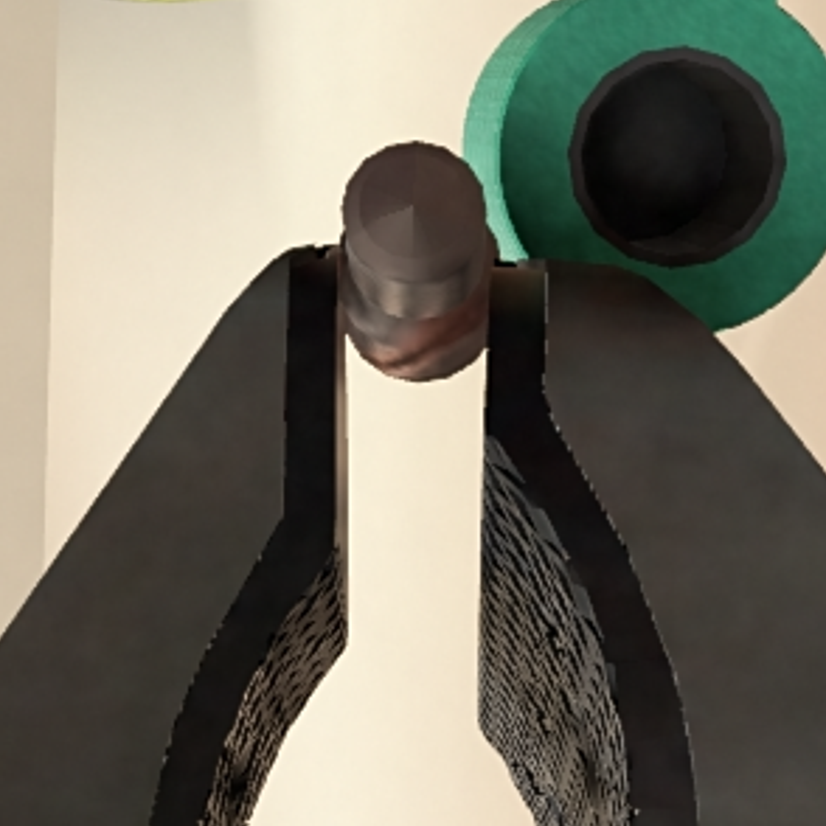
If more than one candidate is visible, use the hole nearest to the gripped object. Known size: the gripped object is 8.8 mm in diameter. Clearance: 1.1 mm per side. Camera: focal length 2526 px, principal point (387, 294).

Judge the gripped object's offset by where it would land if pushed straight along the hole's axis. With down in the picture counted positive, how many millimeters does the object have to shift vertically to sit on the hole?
-8 mm
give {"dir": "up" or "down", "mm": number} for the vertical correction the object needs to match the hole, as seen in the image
{"dir": "up", "mm": 8}
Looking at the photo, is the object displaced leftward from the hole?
Yes
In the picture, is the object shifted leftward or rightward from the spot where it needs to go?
It's shifted leftward.
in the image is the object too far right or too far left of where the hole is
too far left
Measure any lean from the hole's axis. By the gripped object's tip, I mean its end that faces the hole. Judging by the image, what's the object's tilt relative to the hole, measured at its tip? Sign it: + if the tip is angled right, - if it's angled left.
7°
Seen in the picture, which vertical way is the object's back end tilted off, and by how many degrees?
Up, 20°
